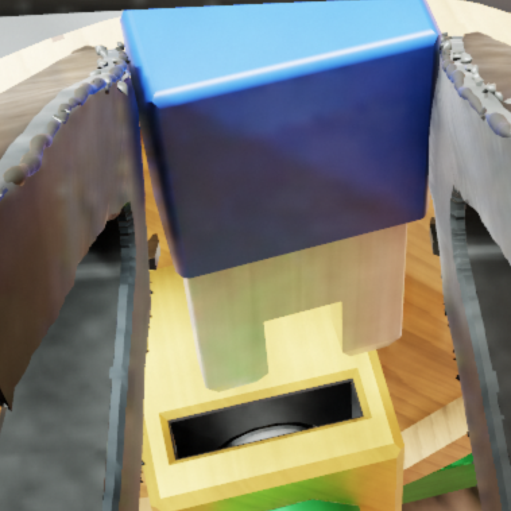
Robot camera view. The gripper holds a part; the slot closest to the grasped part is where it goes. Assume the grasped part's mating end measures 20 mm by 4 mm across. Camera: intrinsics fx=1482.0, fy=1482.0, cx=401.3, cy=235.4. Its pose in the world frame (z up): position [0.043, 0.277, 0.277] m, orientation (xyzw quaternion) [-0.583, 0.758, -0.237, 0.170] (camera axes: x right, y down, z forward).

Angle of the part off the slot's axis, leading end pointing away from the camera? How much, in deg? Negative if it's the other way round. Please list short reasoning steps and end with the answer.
If it were straight, the part would be seen about 29° from end-on
It's seen about 29° from end-on
Its back end leans 29 - 29 = 0°
Final answer: 0

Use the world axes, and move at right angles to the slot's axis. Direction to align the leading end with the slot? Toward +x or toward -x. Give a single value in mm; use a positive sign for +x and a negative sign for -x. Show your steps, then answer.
Move to the right ≈ -4.3 mm, along [-0.13, -0.99, 0.00]
Move further from the camera ≈ 2.2 mm, along [0.99, -0.13, 0.00]
x: -4.3 × -0.13 + 2.2 × 0.99 = 2.7 mm
Final answer: +2.7

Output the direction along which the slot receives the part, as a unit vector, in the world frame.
[0.00, 0.00, -1.00]

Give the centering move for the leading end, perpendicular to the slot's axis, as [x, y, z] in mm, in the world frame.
[2.7, 4.0, 0.0]

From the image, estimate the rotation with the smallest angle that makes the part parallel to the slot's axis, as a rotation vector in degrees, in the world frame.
[0, 0, 0]

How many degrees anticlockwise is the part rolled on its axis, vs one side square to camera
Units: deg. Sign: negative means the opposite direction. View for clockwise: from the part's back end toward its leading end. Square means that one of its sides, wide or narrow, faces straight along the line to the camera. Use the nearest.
+13

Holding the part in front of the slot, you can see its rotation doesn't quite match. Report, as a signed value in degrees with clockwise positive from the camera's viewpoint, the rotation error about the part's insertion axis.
-3 degrees

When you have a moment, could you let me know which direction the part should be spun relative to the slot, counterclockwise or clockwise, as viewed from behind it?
Clockwise

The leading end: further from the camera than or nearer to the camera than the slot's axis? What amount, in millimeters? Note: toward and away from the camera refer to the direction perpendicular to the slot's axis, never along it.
nearer, 2.2 mm

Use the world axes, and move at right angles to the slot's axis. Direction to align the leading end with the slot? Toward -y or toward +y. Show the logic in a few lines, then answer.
Move to the right ≈ -4.3 mm, along [-0.13, -0.99, 0.00]
Move further from the camera ≈ 2.2 mm, along [0.99, -0.13, 0.00]
y: -4.3 × -0.99 + 2.2 × -0.13 = 4.0 mm
Final answer: +y

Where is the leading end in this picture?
(301, 361)

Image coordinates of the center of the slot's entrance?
(265, 415)

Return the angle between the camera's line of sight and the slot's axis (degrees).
27 deg

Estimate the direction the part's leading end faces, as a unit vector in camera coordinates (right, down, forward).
[-0.03, 0.56, 0.83]

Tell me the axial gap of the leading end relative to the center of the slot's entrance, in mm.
15.2 mm

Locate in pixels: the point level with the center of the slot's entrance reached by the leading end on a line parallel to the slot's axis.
(306, 428)

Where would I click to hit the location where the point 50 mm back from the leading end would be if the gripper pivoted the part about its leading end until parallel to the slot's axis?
(275, 25)

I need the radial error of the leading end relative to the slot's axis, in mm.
4.8 mm
